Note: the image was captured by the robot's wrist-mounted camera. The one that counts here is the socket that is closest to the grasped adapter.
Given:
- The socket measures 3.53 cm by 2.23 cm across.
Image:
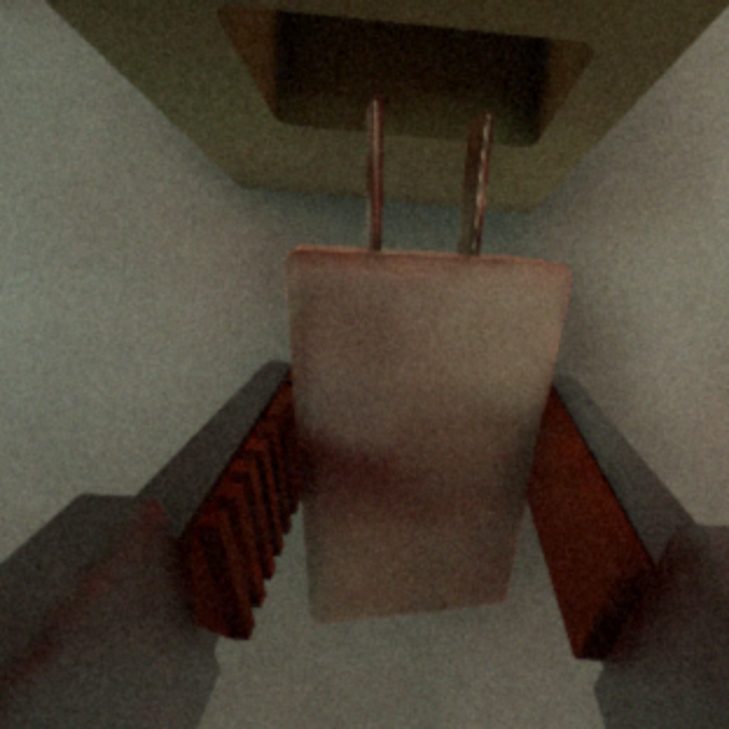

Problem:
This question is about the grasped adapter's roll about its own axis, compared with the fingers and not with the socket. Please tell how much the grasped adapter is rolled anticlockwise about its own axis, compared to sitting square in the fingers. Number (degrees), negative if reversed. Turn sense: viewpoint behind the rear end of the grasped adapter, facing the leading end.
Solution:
-12
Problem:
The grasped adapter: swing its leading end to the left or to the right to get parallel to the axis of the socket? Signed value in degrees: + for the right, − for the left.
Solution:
1
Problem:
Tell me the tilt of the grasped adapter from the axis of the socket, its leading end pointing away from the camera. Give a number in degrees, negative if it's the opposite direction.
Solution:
-12
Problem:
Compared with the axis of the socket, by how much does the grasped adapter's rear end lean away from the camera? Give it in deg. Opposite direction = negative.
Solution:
12
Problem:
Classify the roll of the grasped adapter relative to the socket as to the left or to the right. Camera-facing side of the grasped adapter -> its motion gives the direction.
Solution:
Right
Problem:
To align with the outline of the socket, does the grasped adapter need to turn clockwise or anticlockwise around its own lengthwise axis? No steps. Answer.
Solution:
Anticlockwise
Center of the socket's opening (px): [407, 92]
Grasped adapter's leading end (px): [429, 107]
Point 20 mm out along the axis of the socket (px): [396, 280]
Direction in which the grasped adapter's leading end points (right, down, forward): [0.06, -0.88, -0.47]
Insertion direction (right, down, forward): [0.08, -0.96, -0.26]
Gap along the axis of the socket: 1.3 mm
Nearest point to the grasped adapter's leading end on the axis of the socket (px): [406, 105]
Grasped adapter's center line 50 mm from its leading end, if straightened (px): [400, 514]
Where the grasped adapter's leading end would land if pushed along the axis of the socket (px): [430, 94]
